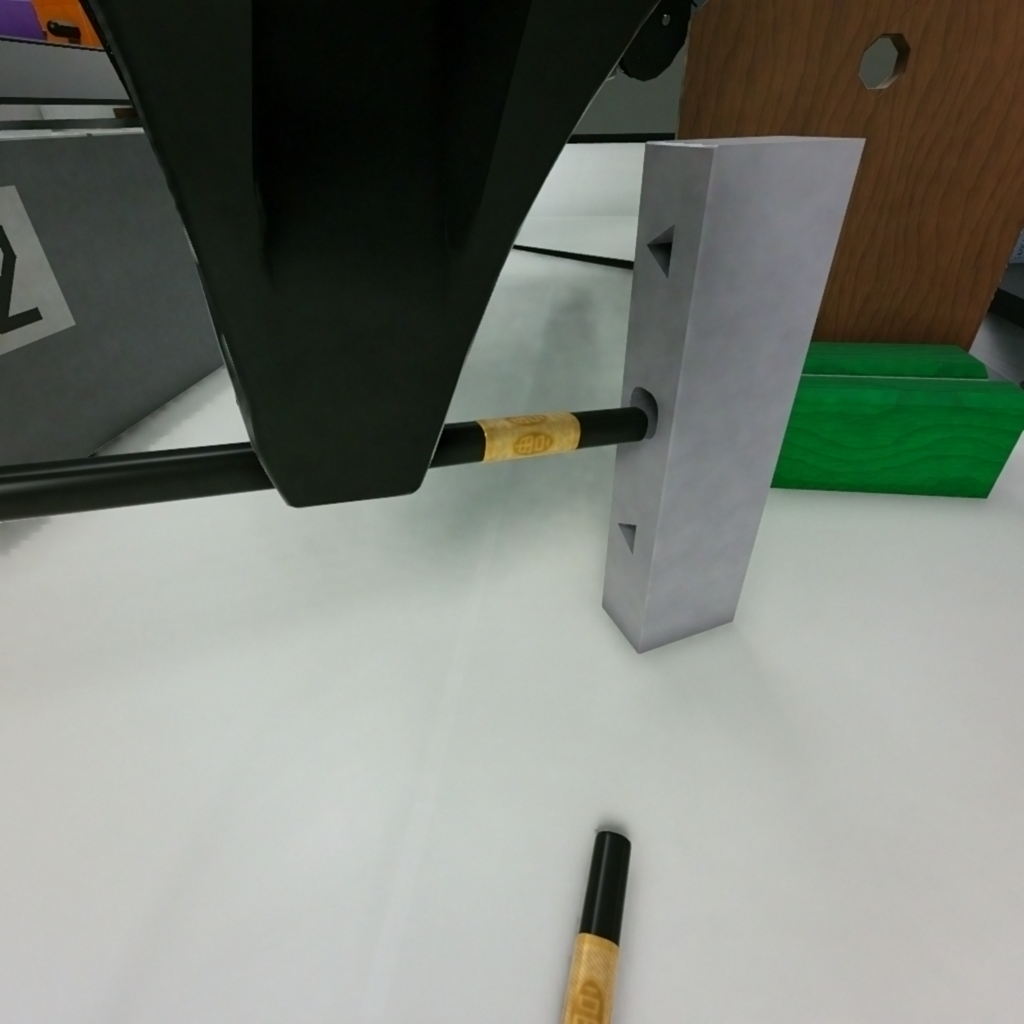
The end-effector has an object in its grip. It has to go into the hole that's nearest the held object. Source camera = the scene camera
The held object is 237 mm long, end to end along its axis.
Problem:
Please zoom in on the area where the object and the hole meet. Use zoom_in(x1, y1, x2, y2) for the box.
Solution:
zoom_in(560, 330, 750, 520)
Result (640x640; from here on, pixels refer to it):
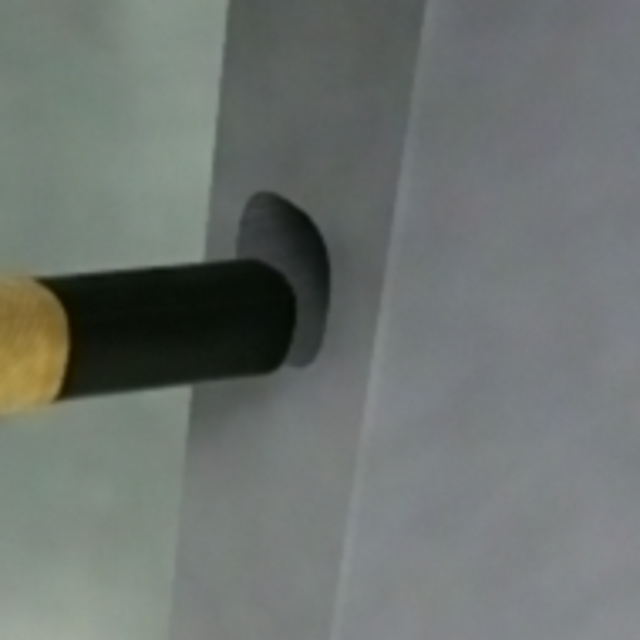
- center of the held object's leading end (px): (266, 315)
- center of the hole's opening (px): (280, 279)
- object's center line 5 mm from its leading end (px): (201, 323)
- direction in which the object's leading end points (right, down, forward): [0.88, -0.15, 0.46]
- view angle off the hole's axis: 58°
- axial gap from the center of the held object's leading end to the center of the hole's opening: 1.7 mm
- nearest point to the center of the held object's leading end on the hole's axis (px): (257, 284)
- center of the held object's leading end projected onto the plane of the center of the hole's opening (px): (289, 310)
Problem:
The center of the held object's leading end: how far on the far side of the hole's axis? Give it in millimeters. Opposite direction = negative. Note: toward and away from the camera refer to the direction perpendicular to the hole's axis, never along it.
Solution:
-0.4
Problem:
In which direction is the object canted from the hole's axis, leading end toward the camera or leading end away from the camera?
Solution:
away
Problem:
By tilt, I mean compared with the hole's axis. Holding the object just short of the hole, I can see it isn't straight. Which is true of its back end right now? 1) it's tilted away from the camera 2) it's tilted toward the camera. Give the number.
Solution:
2
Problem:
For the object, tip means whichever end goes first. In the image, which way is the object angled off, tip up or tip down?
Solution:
Tip down
